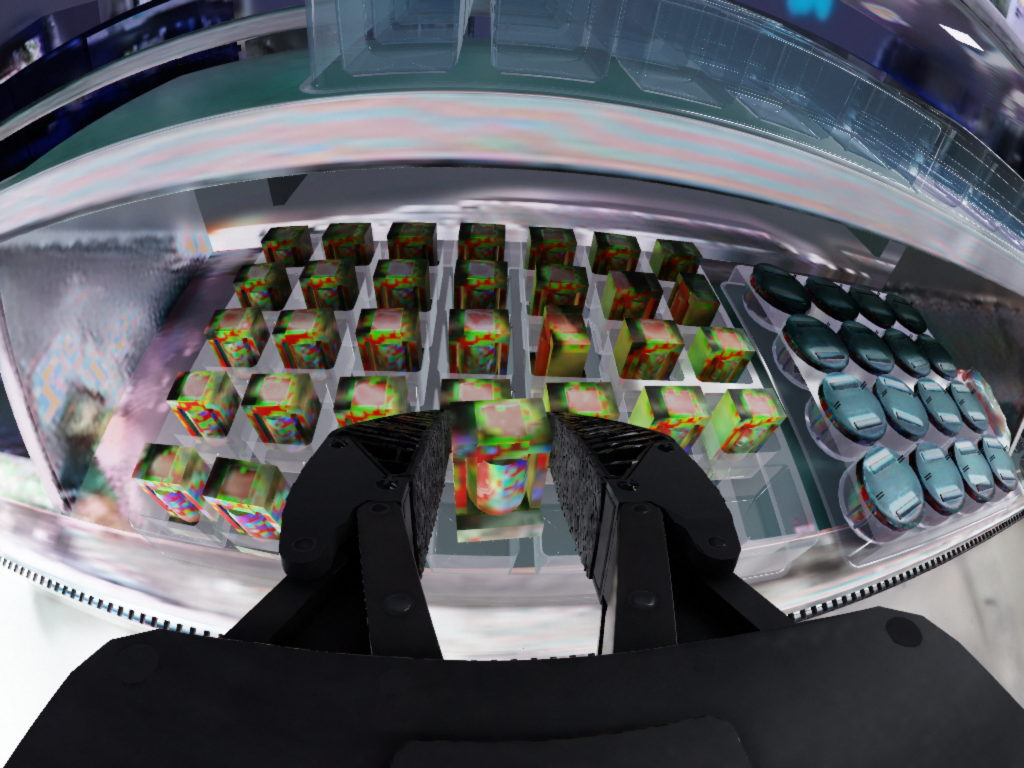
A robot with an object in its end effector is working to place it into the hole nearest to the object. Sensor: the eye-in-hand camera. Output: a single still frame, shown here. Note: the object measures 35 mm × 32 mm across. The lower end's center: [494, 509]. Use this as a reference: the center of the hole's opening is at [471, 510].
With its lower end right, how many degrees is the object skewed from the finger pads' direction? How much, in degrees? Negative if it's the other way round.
0

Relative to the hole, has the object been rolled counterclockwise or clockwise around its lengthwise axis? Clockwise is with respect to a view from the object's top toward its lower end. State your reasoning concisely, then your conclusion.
Across its lower end, its midline runs from [462, 511] to [525, 506]
Matched to the hole, that would run from [462, 508] to [525, 509]
So it's rolled about 6° counterclockwise
Answer: counterclockwise

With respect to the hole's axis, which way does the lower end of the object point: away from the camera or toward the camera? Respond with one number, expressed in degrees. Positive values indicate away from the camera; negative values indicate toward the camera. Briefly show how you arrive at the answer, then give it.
If it were straight, the object would be seen about 25° from end-on
It's seen about 34° from end-on
Its top leans 34 - 25 = 9° away from the camera, so its lower end points toward the camera
Answer: -9

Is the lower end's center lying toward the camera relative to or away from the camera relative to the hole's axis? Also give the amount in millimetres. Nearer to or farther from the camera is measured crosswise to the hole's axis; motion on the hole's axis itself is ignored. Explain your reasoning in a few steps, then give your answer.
Lower end at [494, 509], hole at [471, 510]
Gap along the axis ≈ 3.8 mm
Pushed straight in, it lands at [493, 512]
Its miss has a component of 0.9 px toward the camera
Scale that way ≈ 2.15 px/mm
Offset = 0.9 / 2.15 = 0.4 mm
Answer: toward, 0.4 mm

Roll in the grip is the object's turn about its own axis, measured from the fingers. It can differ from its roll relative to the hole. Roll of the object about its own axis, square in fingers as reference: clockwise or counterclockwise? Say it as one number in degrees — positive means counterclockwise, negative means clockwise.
+6

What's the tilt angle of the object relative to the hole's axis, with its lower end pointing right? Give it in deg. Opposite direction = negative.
+1

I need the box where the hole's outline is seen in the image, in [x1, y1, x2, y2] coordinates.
[419, 467, 521, 556]

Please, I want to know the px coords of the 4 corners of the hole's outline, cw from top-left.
[427, 467], [518, 470], [521, 556], [419, 553]

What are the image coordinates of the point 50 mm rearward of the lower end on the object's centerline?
[499, 424]

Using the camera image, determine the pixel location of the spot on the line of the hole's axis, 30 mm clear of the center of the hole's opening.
[471, 476]

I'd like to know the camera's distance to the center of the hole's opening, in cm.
18.9 cm

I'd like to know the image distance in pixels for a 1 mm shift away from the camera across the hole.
2.1

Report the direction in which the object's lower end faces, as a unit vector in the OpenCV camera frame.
[-0.06, 0.76, 0.64]

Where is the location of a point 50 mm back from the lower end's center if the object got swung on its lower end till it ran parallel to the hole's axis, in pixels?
[501, 443]

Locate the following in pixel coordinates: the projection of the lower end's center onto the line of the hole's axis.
[471, 506]

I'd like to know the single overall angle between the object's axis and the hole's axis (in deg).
9 degrees
